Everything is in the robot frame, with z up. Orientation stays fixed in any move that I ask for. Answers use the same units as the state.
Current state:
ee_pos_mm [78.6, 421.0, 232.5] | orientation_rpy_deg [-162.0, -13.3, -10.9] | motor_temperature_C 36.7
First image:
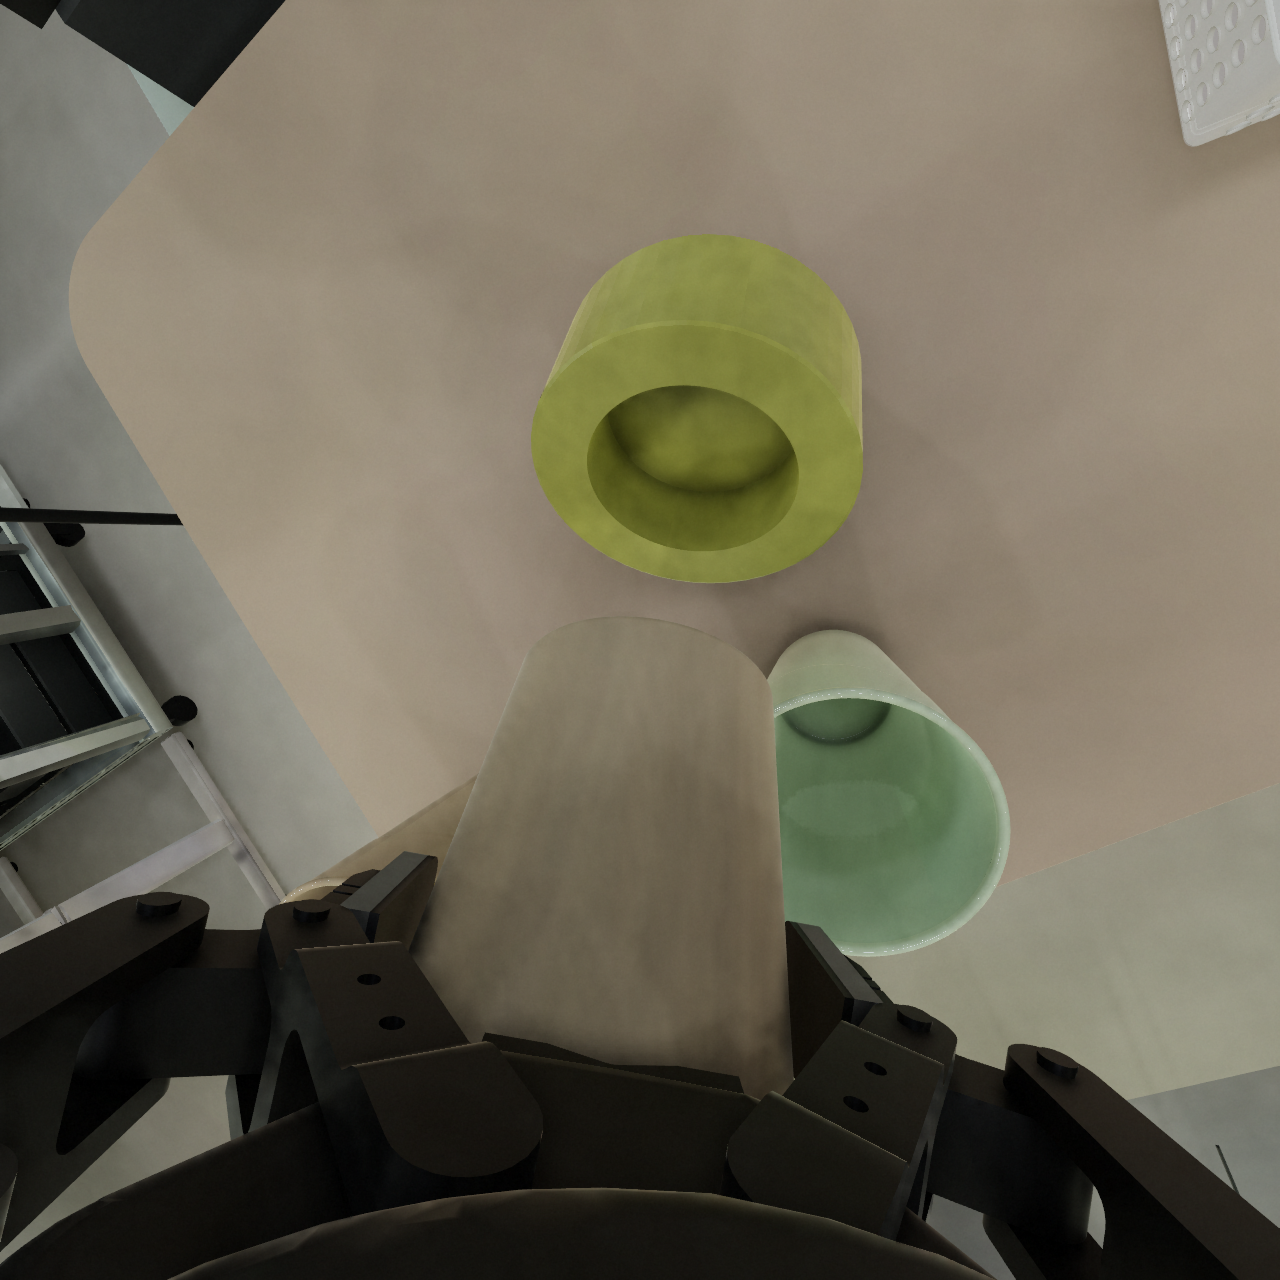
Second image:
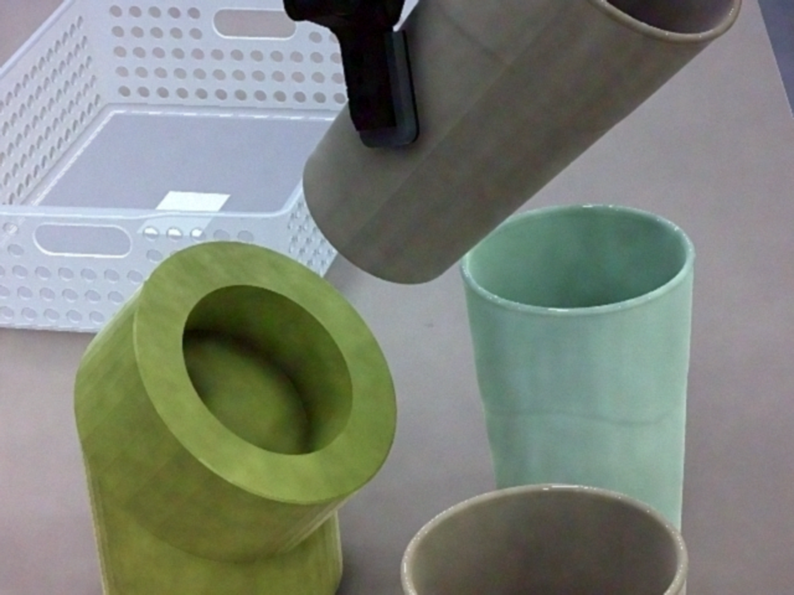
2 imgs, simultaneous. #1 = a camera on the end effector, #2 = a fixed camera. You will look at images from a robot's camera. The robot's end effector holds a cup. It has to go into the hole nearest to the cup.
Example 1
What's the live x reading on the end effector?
78.6

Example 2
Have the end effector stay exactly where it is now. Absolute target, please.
[78.6, 421.0, 232.5]
